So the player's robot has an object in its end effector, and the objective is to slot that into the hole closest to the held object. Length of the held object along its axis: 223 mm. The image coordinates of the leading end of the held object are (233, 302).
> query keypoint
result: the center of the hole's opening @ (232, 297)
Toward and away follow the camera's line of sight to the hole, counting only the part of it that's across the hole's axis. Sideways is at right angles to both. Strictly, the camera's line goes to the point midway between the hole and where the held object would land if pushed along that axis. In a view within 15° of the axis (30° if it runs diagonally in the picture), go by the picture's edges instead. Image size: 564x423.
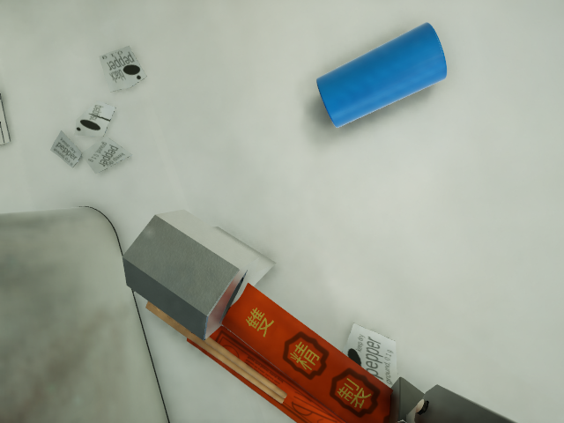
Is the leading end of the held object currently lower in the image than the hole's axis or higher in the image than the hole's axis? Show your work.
Leading end at (233, 302), hole at (232, 297)
Gap along the axis ≈ 0.7 mm
Pushed straight in, it lands at (232, 302)
Its miss has a component of 4.4 px down in the image
Scale that way ≈ 2.12 px/mm
Offset = 4.4 / 2.12 = 2.1 mm
Answer: Lower
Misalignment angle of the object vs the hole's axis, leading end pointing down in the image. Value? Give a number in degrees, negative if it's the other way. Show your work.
Leading end at (233, 302)
50 mm back along its center line: (317, 367)
If it were straight, that would be at (320, 361)
The difference has a component of 6.8 px down in the image
At about 2.26 px/mm, that's 6.8 / 2.26 = 3.0 mm
Its rear end leans asin(3.0 / 50) = 3° that way, so its leading end points up in the image
Answer: -3
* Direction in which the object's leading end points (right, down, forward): [-0.81, -0.54, 0.23]
